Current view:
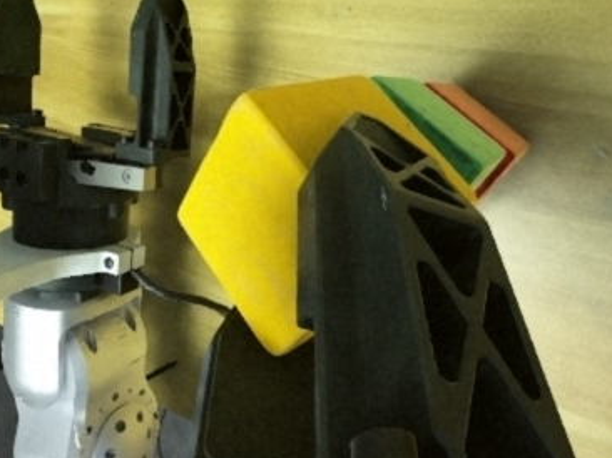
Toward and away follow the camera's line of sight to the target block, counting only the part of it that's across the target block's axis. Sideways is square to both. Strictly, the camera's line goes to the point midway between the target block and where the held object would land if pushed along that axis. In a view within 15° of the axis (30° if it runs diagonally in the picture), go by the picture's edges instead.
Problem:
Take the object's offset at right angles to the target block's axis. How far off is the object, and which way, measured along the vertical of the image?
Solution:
1.8 mm toward the bottom

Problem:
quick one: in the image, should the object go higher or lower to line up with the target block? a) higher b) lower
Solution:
a

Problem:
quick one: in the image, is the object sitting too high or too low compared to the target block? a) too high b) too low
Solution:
b

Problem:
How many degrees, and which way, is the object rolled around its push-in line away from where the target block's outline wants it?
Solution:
6° clockwise.

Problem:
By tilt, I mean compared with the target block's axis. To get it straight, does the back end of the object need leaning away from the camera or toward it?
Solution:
Toward the camera

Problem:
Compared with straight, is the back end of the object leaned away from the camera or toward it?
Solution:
Away from the camera

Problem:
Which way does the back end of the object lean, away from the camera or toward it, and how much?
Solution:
Away from the camera, 14 degrees.

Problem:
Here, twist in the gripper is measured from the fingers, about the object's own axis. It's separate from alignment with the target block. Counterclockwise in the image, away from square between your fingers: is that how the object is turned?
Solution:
No

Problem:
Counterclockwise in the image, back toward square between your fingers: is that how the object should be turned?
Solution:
Yes

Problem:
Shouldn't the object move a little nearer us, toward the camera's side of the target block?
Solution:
No

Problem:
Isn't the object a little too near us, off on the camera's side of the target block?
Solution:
Yes

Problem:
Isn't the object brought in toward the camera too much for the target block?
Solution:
Yes
